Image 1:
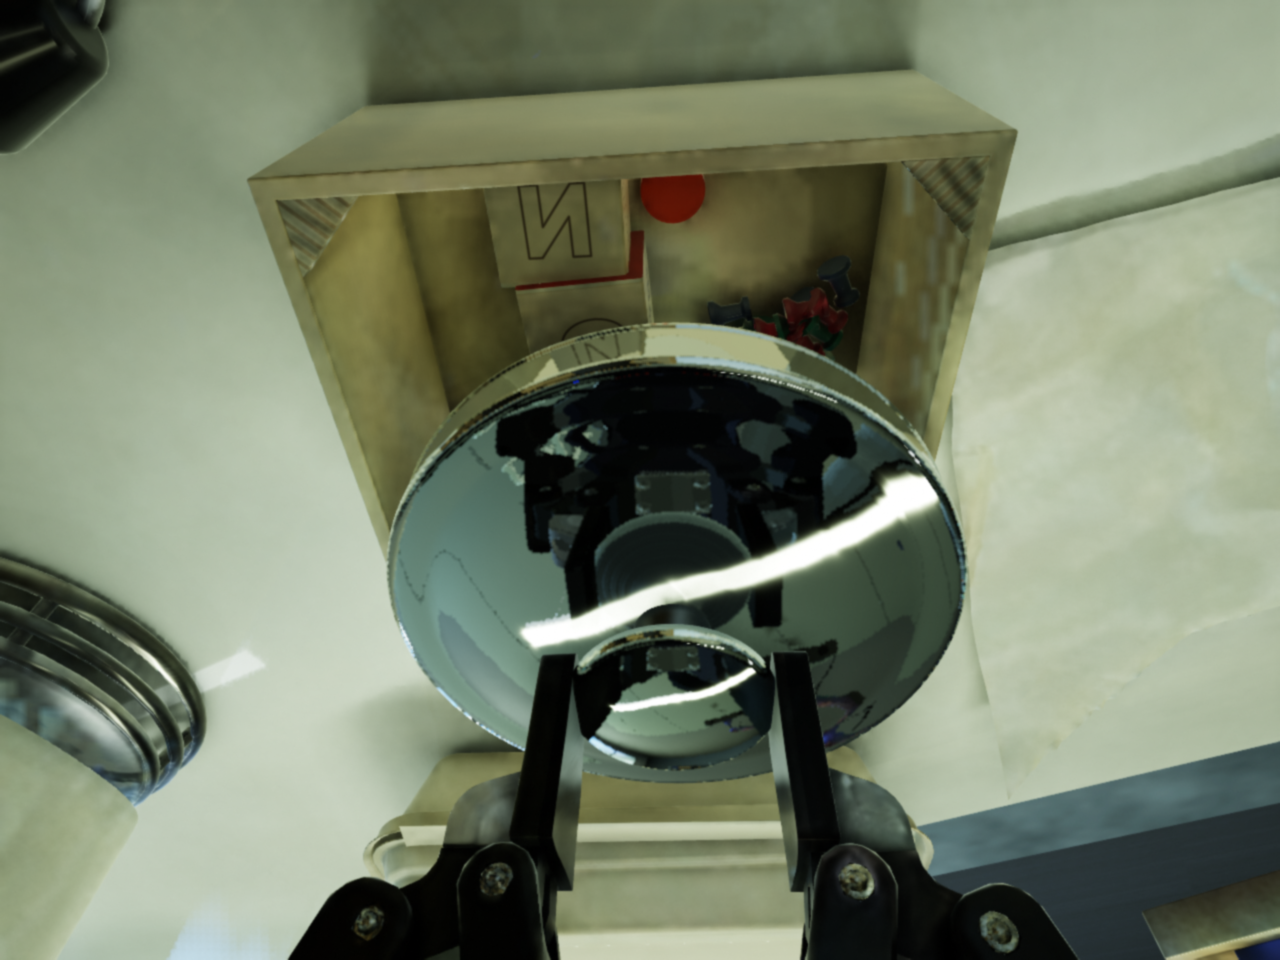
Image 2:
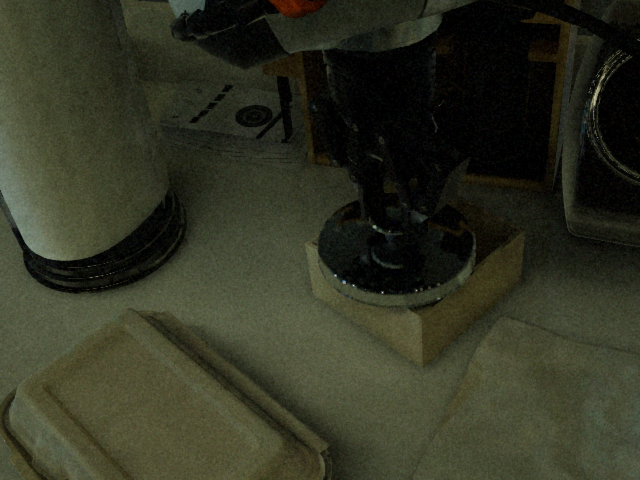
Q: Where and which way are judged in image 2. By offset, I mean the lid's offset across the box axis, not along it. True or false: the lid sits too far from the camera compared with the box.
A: False

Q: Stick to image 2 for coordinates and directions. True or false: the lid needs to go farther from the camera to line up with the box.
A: True

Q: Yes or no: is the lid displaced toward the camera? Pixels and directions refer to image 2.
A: Yes

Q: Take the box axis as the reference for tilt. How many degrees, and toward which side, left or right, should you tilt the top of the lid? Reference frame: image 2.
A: 2 degrees, left

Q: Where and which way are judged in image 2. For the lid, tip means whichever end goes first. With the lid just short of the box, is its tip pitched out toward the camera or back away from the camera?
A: Out toward the camera

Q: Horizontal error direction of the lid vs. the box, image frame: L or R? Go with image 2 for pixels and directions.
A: L
